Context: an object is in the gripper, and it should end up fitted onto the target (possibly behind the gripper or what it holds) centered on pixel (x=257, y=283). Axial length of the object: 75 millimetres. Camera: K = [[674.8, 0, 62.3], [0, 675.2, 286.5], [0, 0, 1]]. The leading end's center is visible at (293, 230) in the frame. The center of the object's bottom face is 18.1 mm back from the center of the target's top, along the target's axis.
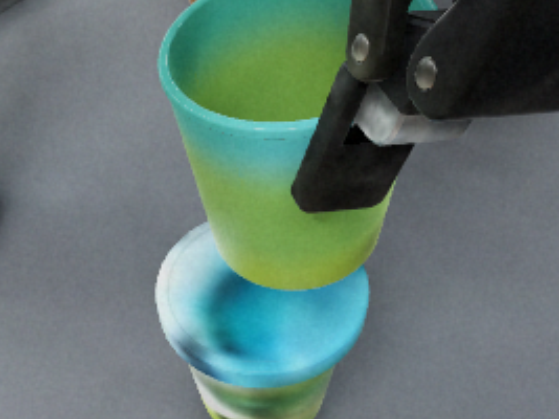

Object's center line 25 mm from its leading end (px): (292, 177)
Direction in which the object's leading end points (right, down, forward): [0.27, 0.57, 0.77]
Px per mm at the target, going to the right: 3.0
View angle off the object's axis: 40 degrees
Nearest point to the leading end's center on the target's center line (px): (257, 250)
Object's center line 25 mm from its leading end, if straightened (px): (295, 176)
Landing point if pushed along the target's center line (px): (292, 264)
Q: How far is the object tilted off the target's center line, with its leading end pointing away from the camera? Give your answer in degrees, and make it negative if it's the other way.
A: 1
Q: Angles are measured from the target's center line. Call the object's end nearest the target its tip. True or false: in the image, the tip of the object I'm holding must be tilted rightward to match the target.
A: False
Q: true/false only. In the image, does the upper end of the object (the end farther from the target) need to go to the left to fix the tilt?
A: false
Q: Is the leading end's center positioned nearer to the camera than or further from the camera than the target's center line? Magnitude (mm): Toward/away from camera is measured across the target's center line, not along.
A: 9 mm further
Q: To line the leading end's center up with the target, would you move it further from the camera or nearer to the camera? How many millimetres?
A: 9 mm nearer
